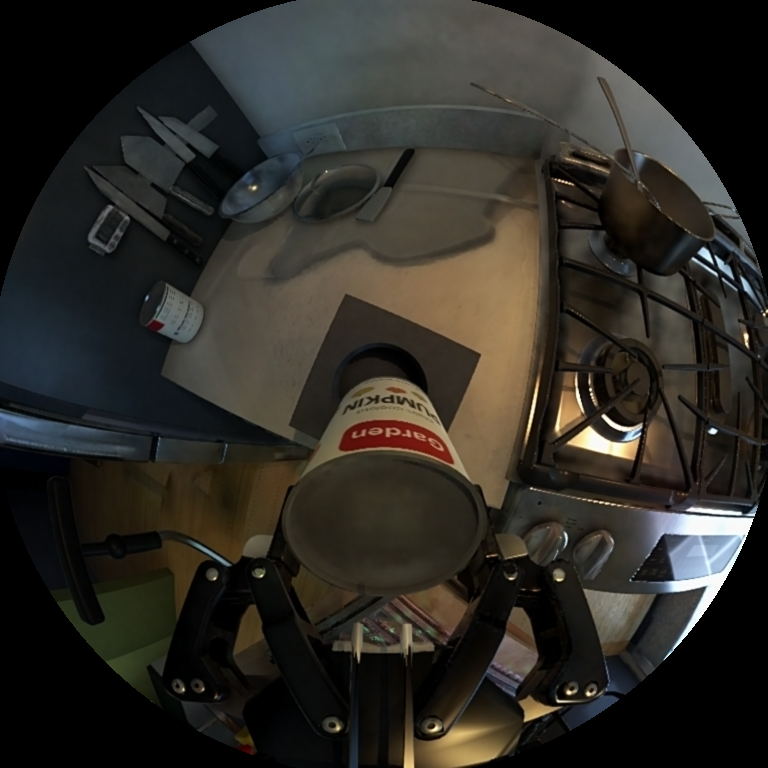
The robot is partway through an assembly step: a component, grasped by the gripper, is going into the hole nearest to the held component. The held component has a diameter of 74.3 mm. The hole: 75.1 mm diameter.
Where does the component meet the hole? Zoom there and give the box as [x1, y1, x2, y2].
[240, 230, 600, 590]
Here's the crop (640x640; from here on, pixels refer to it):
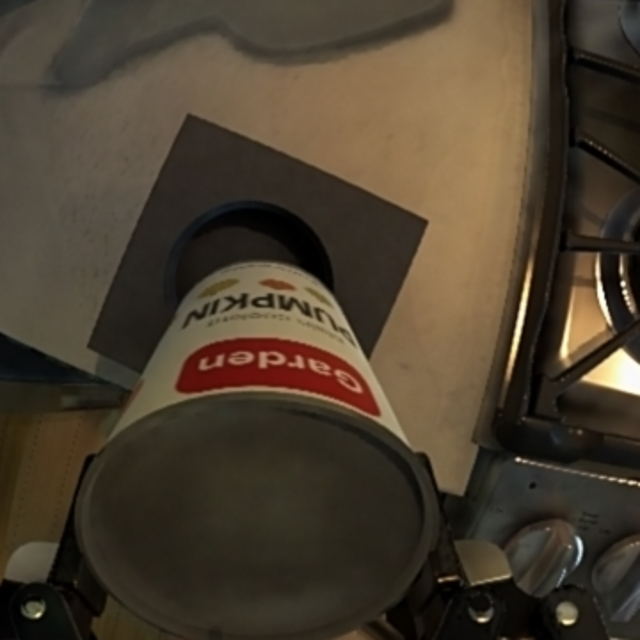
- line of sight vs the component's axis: 22.1°
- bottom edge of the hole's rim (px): (248, 370)
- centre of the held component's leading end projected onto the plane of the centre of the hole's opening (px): (259, 341)
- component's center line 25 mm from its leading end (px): (258, 374)

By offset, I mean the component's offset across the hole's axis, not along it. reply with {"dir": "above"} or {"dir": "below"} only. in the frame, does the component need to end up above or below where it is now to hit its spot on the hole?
{"dir": "above"}
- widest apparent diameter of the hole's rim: 171 px
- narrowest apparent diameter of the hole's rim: 169 px
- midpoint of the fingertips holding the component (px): (258, 455)
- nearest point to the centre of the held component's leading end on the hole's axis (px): (247, 288)
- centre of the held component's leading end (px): (259, 348)
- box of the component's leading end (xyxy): [168, 259, 349, 426]

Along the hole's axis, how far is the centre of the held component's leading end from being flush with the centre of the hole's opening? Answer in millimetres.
Can't tell exactly when looking along the axis: about 4 to 26 mm. A look from the side would help.
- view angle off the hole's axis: 3.4°
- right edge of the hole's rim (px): (333, 286)

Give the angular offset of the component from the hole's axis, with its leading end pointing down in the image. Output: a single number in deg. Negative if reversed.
-11.6
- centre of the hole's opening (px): (248, 286)

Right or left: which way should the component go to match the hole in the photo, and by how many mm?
Left, 4.7 mm
